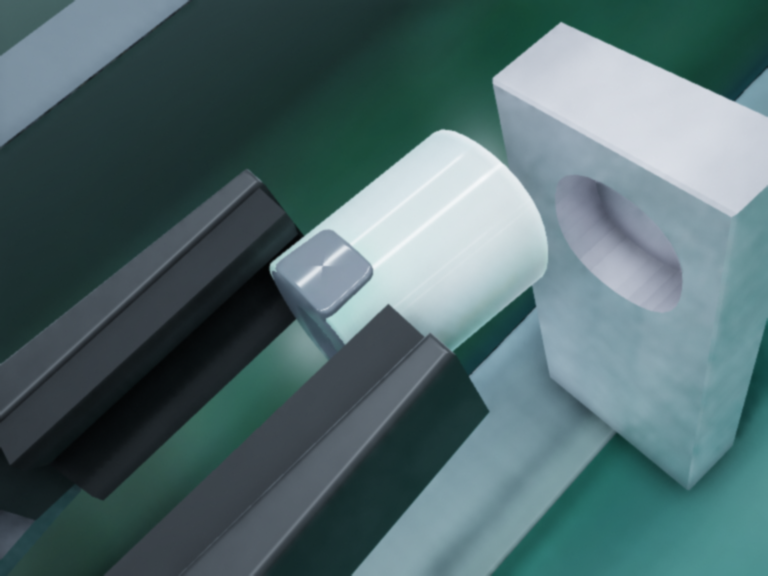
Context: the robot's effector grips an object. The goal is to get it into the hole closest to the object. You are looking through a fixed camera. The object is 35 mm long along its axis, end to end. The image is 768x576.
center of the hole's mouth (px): [615, 245]
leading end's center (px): [487, 206]
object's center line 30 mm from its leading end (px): [349, 319]
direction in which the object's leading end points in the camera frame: [0.75, -0.62, 0.23]
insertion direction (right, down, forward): [0.74, -0.64, 0.19]
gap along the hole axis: 0.015 m
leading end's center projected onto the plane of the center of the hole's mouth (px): [551, 151]
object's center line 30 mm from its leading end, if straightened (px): [351, 323]
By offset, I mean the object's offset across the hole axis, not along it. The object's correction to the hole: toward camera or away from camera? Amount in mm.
Away from camera, 7 mm.
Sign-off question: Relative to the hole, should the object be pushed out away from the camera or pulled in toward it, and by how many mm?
Out away from the camera, 7 mm
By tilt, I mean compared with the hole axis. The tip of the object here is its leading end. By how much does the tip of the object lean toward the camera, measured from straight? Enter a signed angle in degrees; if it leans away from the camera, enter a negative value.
-2.2°
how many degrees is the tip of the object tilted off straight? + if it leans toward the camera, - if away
-2.2°
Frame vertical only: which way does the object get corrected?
Toward the bottom
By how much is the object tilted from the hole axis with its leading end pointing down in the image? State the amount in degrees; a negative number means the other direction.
1.2
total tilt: 2.5°
